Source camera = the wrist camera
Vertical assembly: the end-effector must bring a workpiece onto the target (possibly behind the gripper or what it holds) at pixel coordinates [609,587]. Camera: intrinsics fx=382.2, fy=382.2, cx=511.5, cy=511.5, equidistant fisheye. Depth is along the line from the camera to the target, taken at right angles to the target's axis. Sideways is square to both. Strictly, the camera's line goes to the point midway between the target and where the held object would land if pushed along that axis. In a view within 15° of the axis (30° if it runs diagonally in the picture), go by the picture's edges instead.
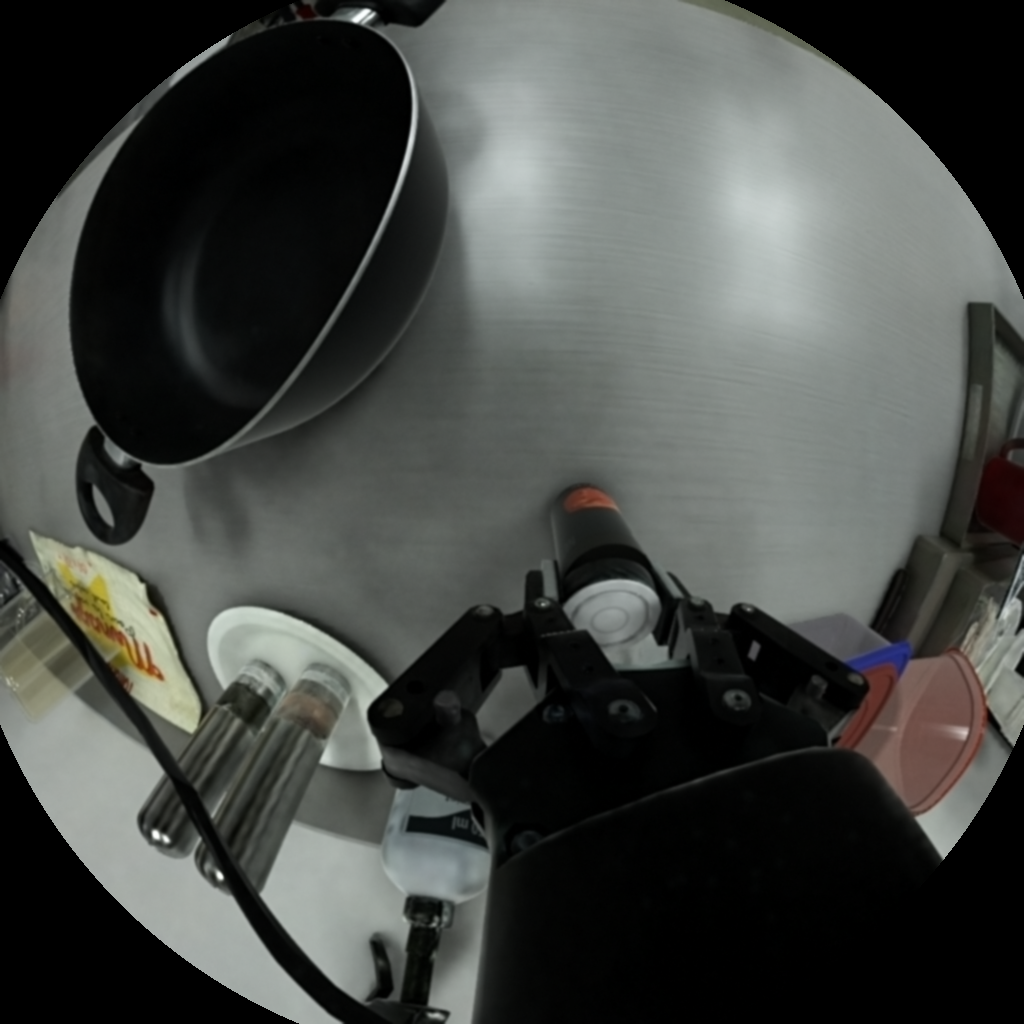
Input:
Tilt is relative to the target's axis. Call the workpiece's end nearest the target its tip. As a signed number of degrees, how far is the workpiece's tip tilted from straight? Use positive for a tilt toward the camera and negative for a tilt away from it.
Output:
+10°
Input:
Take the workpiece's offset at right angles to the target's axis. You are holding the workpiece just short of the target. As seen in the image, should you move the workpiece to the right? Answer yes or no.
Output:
Yes
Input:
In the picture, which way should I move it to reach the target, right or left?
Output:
right
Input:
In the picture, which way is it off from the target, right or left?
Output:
left
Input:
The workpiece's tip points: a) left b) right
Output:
b
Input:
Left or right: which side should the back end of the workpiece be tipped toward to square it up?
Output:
Right
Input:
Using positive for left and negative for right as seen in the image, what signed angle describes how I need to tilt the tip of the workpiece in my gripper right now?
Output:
4°
